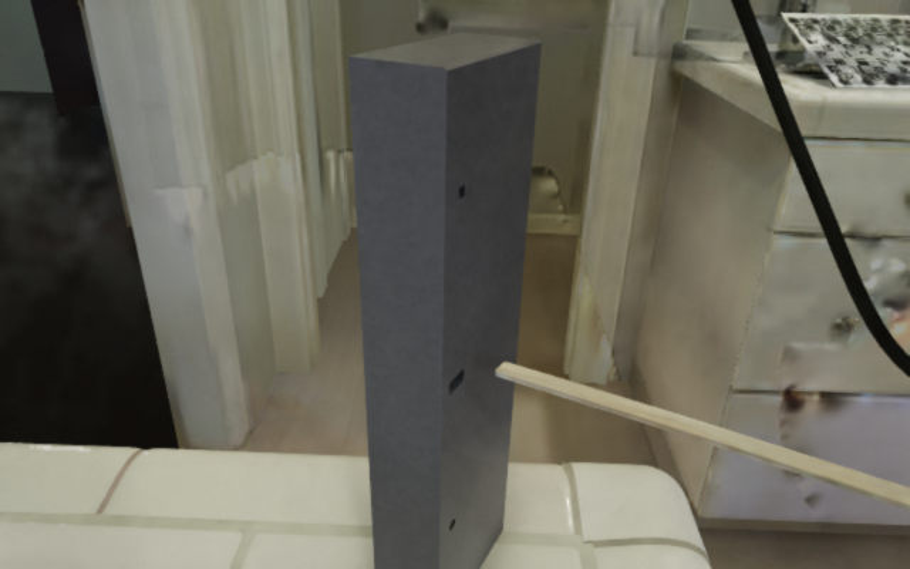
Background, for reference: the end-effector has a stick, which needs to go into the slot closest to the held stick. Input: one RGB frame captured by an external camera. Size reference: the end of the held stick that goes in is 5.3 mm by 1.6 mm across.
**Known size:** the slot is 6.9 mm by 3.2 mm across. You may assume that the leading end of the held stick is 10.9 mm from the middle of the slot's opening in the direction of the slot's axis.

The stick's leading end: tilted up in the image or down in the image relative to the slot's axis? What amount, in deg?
1° up
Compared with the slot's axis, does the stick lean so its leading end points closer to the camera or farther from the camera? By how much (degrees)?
0°
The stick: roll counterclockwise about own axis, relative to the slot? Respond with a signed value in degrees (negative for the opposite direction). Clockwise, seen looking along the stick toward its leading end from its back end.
-7
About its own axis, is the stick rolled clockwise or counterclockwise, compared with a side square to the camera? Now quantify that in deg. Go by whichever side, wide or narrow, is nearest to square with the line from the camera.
31° counterclockwise
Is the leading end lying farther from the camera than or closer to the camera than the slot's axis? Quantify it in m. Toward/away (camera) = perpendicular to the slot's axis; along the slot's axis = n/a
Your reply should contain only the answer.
0.0071 m closer
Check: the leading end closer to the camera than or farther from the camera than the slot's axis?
closer
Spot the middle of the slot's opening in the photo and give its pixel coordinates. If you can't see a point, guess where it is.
[456, 382]
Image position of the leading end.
[499, 368]
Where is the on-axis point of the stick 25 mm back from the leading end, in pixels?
[619, 408]
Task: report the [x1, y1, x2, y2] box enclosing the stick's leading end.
[493, 360, 505, 376]
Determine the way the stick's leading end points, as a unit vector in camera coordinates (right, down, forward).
[-0.87, -0.25, 0.41]
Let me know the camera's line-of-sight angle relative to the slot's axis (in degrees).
68
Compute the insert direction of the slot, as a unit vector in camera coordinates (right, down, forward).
[-0.88, -0.24, 0.41]
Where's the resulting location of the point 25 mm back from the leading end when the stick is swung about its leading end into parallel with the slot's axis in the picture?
[619, 406]
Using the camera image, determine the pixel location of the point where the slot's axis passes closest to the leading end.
[501, 397]
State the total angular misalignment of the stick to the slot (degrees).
1
